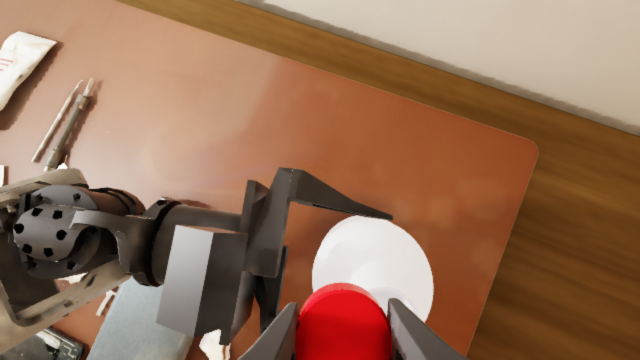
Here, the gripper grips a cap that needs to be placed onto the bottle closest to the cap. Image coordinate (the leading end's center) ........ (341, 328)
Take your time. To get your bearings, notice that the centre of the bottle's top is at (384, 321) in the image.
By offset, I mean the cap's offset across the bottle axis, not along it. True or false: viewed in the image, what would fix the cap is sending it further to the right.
True
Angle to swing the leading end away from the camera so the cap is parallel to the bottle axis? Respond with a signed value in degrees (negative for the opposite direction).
-2
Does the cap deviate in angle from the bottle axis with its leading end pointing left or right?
left
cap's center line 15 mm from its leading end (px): (343, 342)
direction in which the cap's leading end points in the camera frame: [0.03, 0.17, 0.98]
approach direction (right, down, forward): [0.10, 0.14, 0.99]
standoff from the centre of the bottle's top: 0.0060 m
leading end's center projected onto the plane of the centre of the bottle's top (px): (342, 323)
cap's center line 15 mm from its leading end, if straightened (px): (340, 344)
